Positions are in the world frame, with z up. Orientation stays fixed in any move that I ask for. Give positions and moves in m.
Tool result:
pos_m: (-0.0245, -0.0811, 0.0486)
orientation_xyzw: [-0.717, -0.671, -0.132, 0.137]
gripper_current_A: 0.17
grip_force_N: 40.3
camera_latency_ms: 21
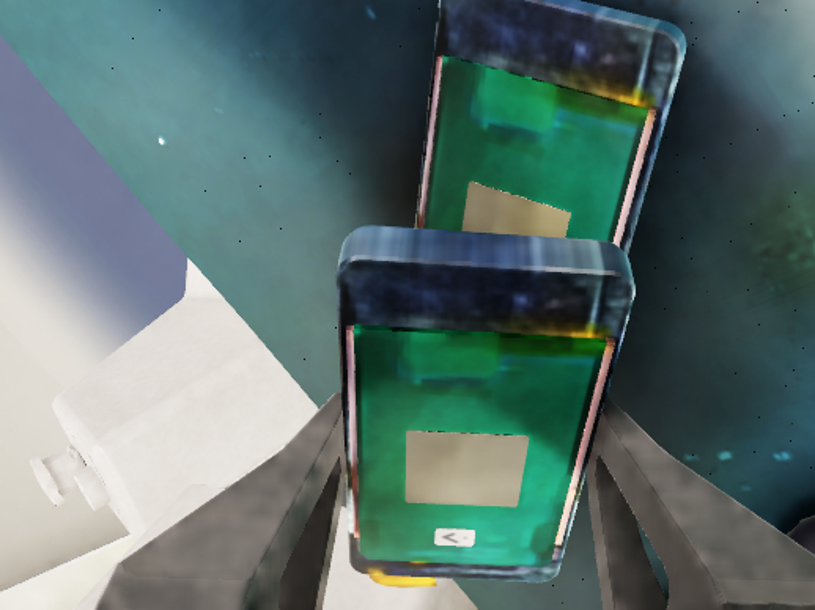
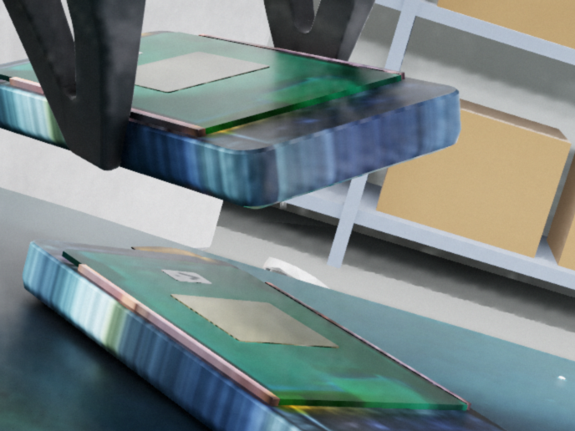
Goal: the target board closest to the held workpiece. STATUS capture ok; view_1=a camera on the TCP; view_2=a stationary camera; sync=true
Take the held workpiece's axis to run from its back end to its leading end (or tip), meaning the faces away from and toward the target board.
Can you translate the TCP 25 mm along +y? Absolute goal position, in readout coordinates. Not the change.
(-0.0245, -0.0561, 0.0486)
